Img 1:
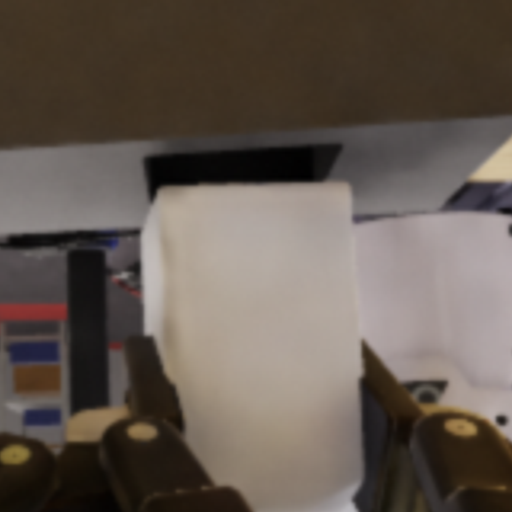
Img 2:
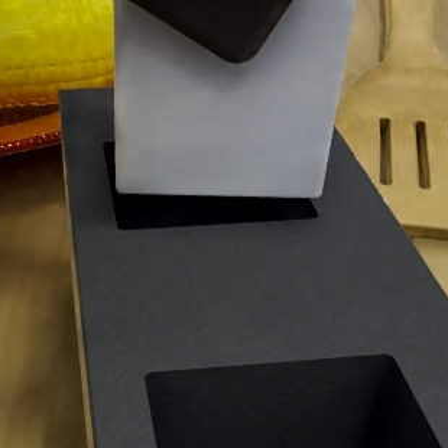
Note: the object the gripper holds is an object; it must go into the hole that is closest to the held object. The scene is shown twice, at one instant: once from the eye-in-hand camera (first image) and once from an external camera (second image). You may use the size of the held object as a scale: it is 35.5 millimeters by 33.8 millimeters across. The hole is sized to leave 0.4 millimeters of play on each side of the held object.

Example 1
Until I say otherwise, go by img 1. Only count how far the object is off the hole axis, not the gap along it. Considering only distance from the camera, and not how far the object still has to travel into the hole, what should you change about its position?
Move it closer to the camera

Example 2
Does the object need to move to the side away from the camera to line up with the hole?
No
